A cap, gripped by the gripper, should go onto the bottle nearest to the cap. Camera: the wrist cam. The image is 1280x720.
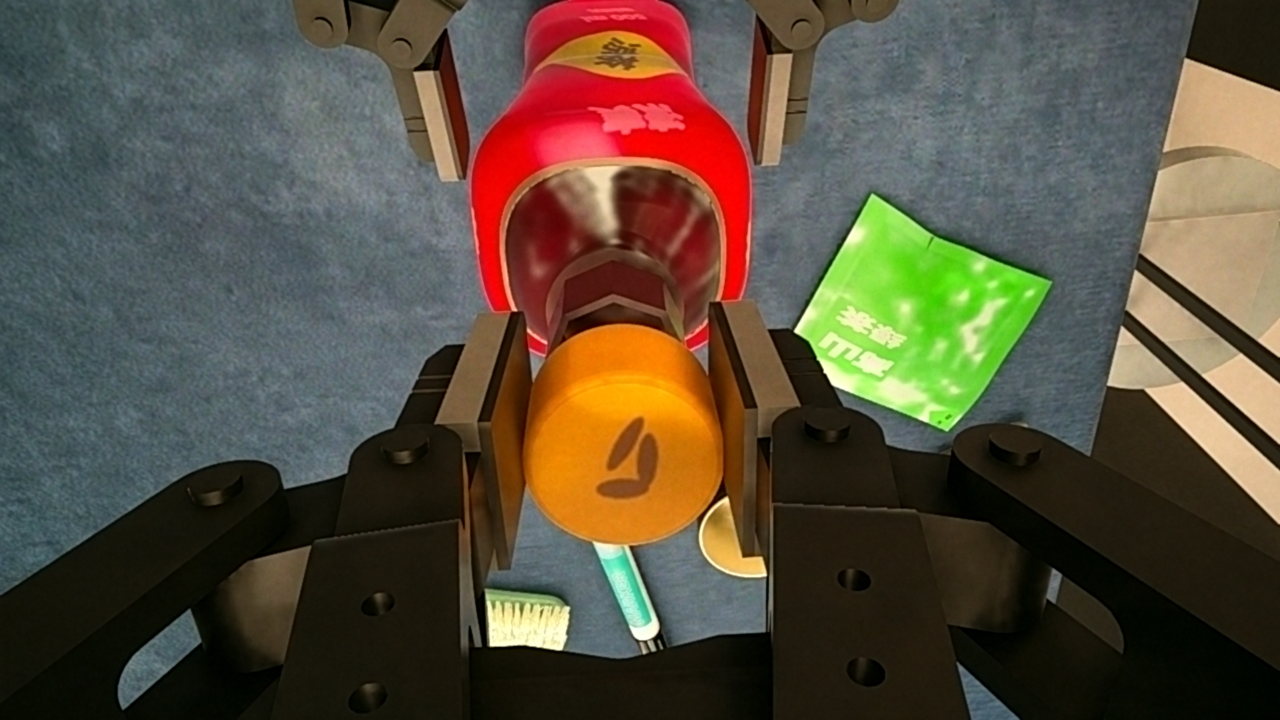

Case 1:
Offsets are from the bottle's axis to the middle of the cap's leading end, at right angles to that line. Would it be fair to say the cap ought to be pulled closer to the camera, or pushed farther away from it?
pulled
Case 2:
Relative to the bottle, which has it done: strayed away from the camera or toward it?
away
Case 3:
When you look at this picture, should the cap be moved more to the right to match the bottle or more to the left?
left
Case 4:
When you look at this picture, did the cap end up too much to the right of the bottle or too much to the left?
right
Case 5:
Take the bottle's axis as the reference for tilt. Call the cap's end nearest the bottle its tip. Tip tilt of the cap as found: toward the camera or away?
As found, the tip is tilted 6° away from the camera.
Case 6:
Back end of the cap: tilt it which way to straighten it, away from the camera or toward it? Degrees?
Away from the camera, 6°
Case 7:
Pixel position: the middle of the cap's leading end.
[621, 408]
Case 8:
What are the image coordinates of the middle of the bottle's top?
[616, 358]
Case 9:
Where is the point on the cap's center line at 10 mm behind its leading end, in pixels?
[623, 439]
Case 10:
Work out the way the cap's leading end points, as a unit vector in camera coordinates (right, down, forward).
[-0.04, -0.43, 0.90]
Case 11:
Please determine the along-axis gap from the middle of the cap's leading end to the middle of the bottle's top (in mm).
12.7
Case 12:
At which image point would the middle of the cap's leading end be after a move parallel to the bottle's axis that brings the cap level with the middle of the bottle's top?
[620, 368]
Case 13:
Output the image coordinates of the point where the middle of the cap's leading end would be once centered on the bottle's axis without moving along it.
[617, 398]
